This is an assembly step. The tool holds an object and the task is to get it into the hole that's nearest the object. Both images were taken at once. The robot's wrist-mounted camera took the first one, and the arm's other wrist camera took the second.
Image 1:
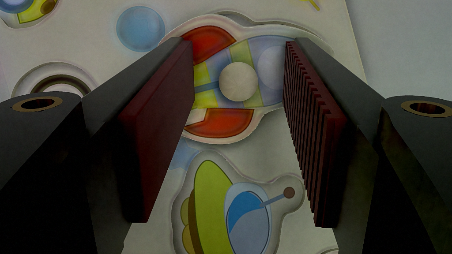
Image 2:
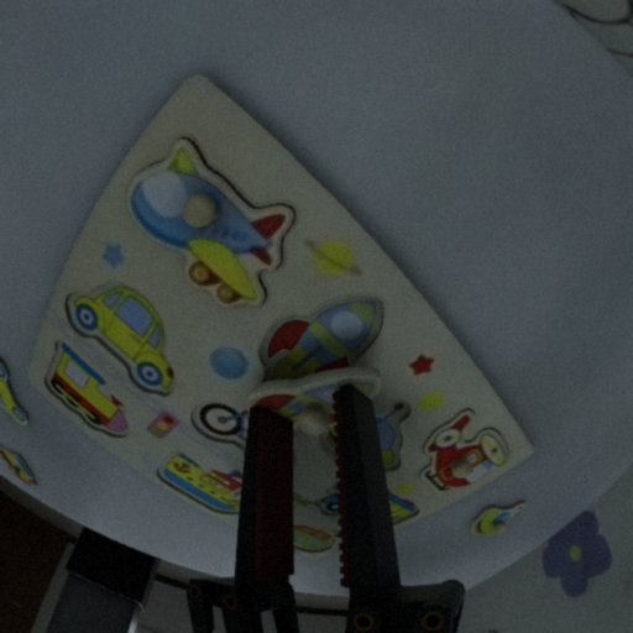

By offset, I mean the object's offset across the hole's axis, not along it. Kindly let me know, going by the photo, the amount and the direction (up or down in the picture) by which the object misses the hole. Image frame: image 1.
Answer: Down, 8.5 mm
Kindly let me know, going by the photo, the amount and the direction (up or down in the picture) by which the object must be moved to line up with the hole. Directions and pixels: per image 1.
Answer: Up, 8.5 mm
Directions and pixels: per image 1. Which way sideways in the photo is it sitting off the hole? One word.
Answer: left
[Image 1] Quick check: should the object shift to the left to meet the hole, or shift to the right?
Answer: It should shift to the right.
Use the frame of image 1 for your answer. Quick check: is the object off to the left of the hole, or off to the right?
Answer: It's off to the left.
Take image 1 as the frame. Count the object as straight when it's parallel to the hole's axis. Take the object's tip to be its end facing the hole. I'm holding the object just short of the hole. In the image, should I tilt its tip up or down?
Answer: Down
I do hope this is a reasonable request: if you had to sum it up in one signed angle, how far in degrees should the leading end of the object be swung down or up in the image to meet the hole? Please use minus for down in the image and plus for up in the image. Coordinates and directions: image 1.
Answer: -22°
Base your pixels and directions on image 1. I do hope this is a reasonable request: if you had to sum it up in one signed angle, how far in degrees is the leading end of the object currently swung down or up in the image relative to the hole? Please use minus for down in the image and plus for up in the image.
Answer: +22°
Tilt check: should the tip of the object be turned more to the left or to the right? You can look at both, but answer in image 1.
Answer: left
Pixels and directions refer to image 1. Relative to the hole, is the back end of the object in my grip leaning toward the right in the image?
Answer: No
